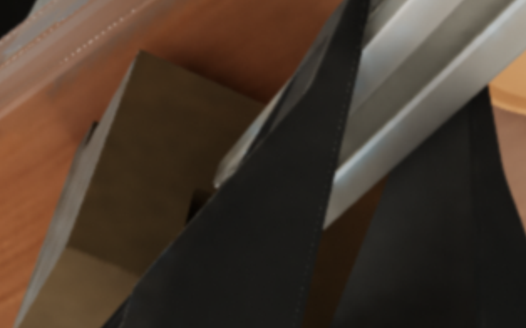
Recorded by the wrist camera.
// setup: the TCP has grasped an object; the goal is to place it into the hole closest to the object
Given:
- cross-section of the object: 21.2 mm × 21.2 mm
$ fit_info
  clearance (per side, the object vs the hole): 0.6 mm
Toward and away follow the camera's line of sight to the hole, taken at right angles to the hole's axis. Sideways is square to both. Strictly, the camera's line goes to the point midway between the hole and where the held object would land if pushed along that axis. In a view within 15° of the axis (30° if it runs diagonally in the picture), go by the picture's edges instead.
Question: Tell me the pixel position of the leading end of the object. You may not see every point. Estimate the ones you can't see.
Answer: [249, 214]
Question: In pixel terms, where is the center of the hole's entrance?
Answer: [228, 240]
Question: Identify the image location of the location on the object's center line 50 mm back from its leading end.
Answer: [354, 105]
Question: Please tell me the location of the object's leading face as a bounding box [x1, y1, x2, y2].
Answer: [195, 159, 297, 272]
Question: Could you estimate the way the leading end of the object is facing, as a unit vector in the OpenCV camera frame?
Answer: [-0.43, 0.58, 0.69]
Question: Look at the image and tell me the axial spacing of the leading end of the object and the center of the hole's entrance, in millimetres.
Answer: 8.3 mm
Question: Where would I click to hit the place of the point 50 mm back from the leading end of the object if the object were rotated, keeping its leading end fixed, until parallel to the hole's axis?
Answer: [355, 81]
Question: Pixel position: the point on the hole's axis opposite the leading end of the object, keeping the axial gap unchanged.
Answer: [243, 222]
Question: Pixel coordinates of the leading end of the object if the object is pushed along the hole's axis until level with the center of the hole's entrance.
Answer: [234, 232]
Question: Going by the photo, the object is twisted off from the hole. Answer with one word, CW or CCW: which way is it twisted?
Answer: CW
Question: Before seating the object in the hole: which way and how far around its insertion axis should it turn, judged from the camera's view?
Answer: counterclockwise 2°
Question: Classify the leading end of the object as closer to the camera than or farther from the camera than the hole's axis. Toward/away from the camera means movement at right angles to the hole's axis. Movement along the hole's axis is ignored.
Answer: Farther
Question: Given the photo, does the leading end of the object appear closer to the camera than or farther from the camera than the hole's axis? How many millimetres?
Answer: Farther, 3.1 mm
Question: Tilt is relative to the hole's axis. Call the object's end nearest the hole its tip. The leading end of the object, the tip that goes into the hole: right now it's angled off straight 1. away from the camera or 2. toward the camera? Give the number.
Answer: 1
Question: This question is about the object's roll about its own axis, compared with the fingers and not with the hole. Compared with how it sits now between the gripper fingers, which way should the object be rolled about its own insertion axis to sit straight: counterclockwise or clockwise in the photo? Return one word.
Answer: counterclockwise
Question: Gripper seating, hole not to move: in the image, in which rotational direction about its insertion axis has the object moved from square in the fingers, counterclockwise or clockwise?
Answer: Clockwise
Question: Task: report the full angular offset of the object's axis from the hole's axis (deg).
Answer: 7 degrees
